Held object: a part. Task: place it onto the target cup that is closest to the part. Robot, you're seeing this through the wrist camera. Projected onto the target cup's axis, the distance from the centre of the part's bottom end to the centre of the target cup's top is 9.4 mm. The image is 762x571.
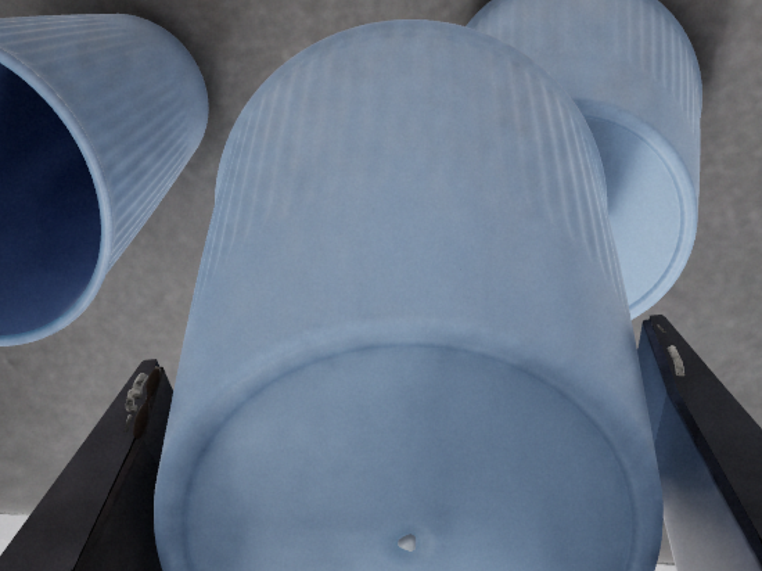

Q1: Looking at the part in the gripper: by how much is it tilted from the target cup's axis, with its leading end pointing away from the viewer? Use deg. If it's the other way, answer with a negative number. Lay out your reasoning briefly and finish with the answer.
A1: Leading end at (410, 220)
50 mm back along its center line: (409, 321)
If it were straight, that would be at (364, 326)
The difference has a component of 12.2 px toward the viewer
At about 5.21 px/mm, that's 12.2 / 5.21 = 2.3 mm
Its tail end leans asin(2.3 / 50) = 3° that way, so its leading end points away from the viewer
So: 3
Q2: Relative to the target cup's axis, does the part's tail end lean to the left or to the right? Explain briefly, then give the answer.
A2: Leading end at (410, 220)
50 mm back along its center line: (409, 321)
If it were straight, that would be at (364, 326)
The difference has a component of 43.3 px to the right
At about 5.93 px/mm, that's 43.3 / 5.93 = 7.3 mm
Its tail end leans asin(7.3 / 50) = 8° that way, so its leading end points to the left
So: Right
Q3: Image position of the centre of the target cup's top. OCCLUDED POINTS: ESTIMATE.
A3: (566, 226)
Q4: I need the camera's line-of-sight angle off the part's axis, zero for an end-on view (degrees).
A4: 20
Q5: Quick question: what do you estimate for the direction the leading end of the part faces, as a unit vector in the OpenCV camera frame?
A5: [0.01, -0.43, 0.90]
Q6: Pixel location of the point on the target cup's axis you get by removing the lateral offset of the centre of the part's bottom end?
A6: (565, 242)
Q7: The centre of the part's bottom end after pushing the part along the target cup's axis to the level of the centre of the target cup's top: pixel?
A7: (417, 205)
